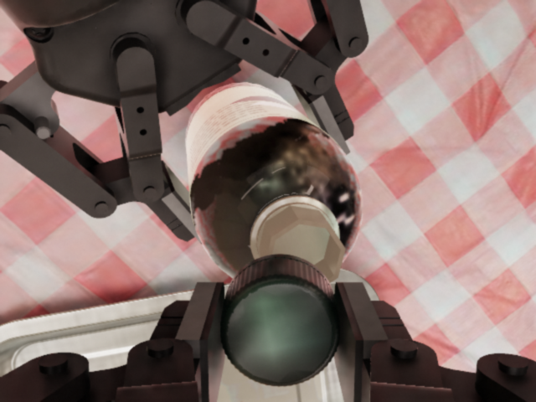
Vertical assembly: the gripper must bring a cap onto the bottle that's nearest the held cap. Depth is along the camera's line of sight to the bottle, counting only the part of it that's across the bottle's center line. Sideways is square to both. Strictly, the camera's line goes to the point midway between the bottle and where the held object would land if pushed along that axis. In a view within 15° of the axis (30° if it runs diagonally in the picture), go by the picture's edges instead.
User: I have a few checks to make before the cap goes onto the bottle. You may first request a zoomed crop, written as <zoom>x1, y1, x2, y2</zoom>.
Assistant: <zoom>170, 162, 410, 402</zoom>
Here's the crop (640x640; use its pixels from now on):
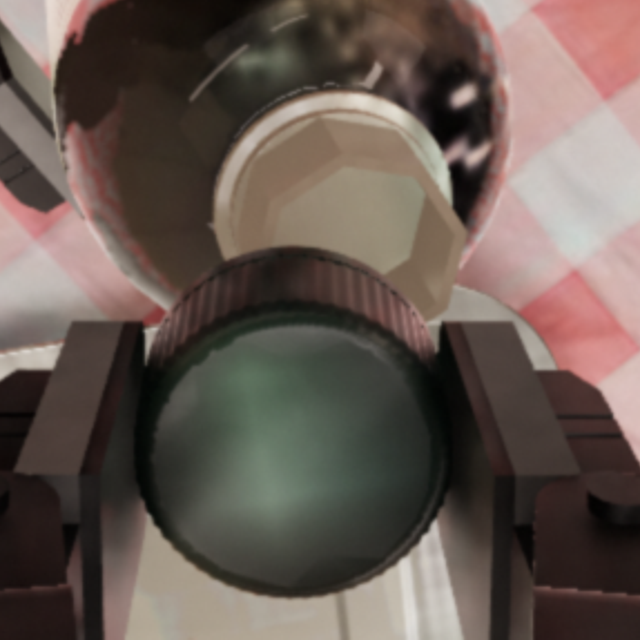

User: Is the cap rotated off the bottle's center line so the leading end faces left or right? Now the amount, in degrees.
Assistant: right, 7°

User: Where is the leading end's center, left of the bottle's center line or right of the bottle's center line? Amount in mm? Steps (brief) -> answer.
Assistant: Leading end at (292, 385), bottle at (360, 257)
Gap along the axis ≈ 16.6 mm
Pushed straight on, it lands at (267, 316)
Its miss has a component of 109.0 px left
Scale that way ≈ 9.06 px/mm
Offset = 109.0 / 9.06 = 12.0 mm
=> left, 12.0 mm

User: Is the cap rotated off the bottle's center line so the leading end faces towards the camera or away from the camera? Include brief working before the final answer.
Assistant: Leading end at (292, 385)
10 mm back along its center line: (293, 426)
If it were straight, that would be at (309, 433)
The difference has a component of 12.2 px towards the camera
At about 9.28 px/mm, that's 12.2 / 9.28 = 1.3 mm
Its rear end leans asin(1.3 / 10) = 7° that way, so its leading end points away from the camera
=> away

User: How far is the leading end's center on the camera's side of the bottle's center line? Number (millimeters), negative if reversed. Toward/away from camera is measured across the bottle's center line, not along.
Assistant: -2.0

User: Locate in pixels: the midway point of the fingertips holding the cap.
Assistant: (291, 441)

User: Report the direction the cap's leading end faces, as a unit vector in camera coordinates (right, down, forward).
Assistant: [0.01, -0.22, 0.98]
